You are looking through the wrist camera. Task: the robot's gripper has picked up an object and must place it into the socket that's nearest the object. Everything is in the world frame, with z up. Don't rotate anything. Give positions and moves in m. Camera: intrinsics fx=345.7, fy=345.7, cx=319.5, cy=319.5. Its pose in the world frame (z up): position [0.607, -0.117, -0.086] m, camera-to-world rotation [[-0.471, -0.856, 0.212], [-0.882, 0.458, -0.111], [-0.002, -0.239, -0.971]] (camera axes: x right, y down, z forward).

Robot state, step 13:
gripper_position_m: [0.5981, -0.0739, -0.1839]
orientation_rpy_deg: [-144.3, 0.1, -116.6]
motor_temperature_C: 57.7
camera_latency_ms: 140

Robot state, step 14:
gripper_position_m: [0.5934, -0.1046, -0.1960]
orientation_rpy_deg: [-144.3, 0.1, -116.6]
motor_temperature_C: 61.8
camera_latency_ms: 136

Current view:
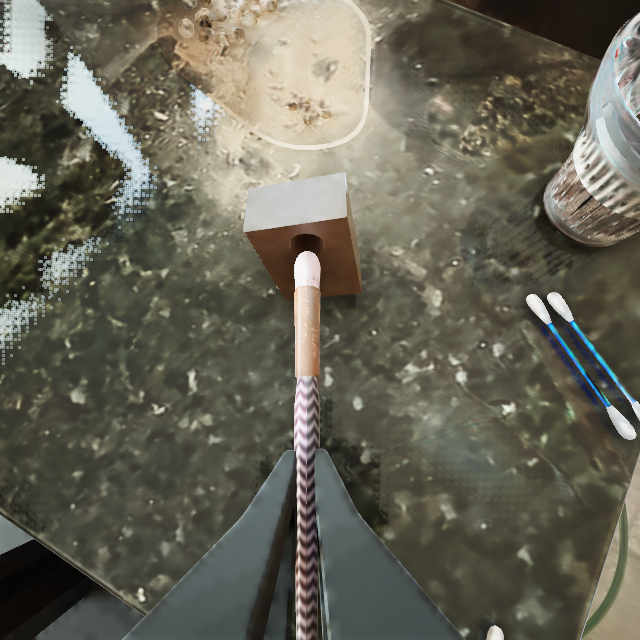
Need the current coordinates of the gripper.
[0.5934, -0.1046, -0.1960]
